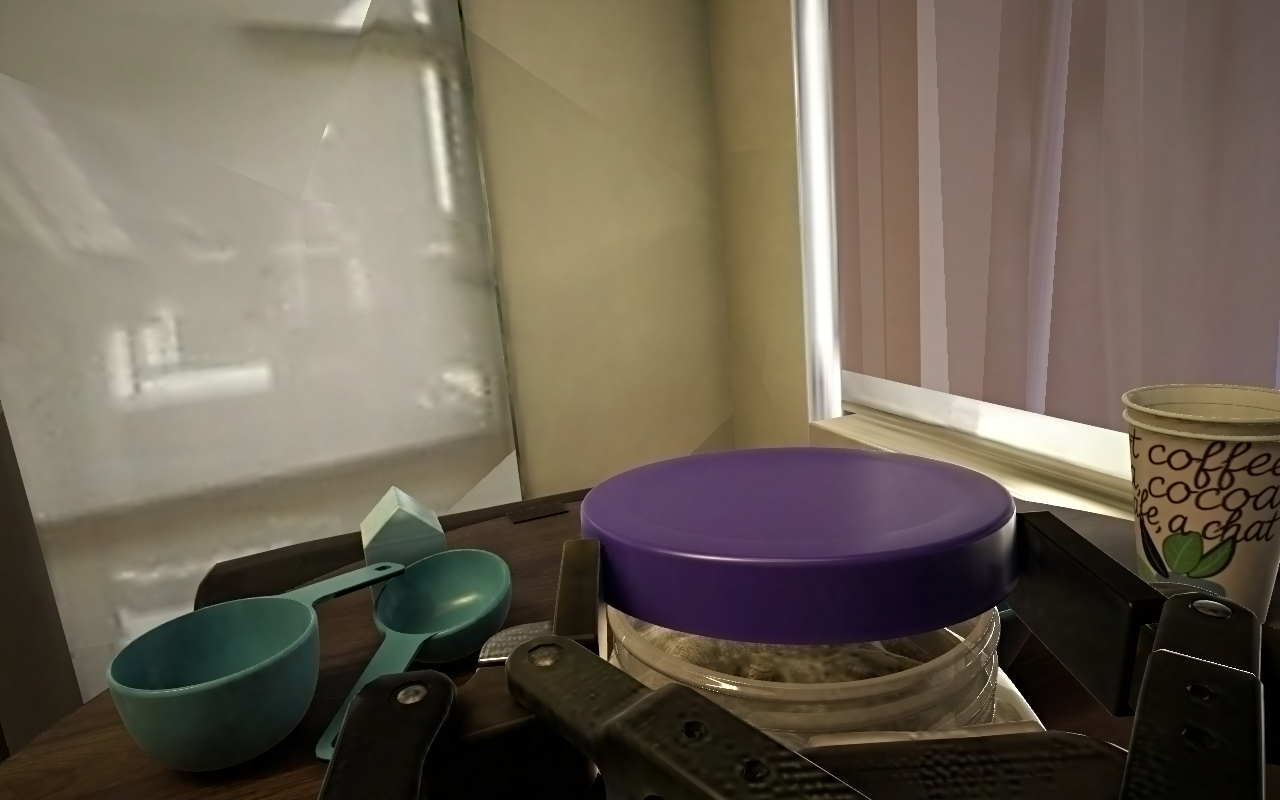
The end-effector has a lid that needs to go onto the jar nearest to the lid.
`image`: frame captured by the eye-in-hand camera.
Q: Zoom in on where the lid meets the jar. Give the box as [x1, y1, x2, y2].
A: [600, 160, 1240, 800]
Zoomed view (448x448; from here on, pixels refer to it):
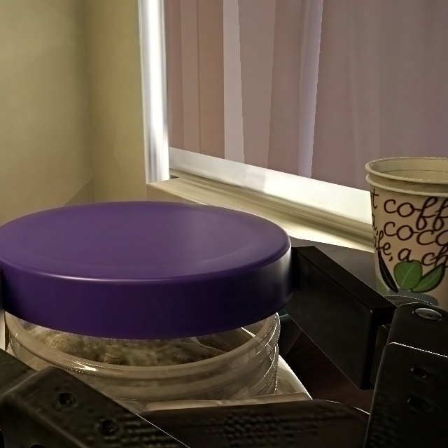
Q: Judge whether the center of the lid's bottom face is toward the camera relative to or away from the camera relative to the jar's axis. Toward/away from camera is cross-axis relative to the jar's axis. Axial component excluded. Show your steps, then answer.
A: Bottom at (132, 273), jar at (136, 293)
Gap along the axis ≈ 7.8 mm
Pushed straight on, it lands at (133, 295)
Its miss has a component of 1.7 px toward the camera
Scale that way ≈ 1.35 px/mm
Offset = 1.7 / 1.35 = 1.3 mm
Answer: toward
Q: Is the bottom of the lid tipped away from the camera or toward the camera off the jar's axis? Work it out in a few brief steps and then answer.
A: Bottom at (132, 273)
10 mm back along its center line: (131, 243)
If it were straight, that would be at (131, 244)
The difference has a component of 0.8 px away from the camera
At about 1.09 px/mm, that's 0.8 / 1.09 = 0.7 mm
Its tail end leans asin(0.7 / 10) = 4° that way, so its bottom points toward the camera
Answer: toward
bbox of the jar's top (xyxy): [8, 247, 276, 368]
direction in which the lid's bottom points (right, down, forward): [0.06, 0.99, 0.14]
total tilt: 4 degrees
